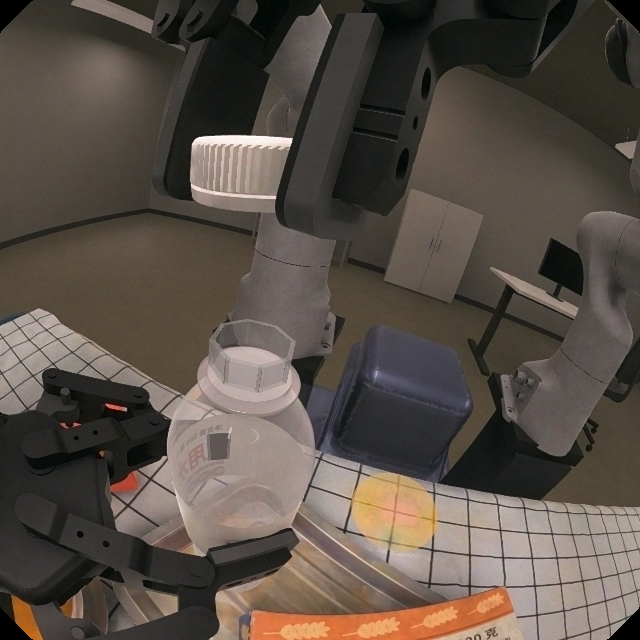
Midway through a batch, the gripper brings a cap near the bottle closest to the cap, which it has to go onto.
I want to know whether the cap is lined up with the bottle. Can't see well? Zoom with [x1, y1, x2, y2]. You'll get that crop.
[100, 60, 470, 430]
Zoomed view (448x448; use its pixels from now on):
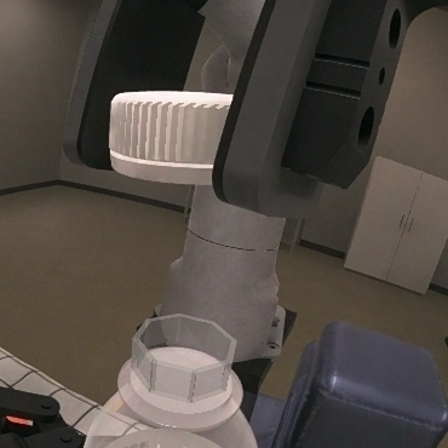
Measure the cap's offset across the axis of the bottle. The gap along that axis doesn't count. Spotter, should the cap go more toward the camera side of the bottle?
No
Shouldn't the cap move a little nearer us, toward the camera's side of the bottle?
No
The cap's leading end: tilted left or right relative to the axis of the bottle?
right
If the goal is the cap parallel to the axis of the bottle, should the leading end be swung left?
yes
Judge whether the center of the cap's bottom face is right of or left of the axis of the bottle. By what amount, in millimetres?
3.8 mm left
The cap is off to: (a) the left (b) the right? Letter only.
a
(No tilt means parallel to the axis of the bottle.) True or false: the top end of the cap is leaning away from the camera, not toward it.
False
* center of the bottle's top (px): (185, 339)
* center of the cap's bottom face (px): (195, 162)
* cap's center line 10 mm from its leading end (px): (200, 106)
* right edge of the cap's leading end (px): (279, 169)
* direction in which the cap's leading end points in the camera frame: [-0.14, 0.80, 0.58]
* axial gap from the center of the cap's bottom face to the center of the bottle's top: 39.1 mm
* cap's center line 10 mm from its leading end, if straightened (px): (207, 107)
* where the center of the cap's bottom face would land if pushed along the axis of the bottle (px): (166, 350)
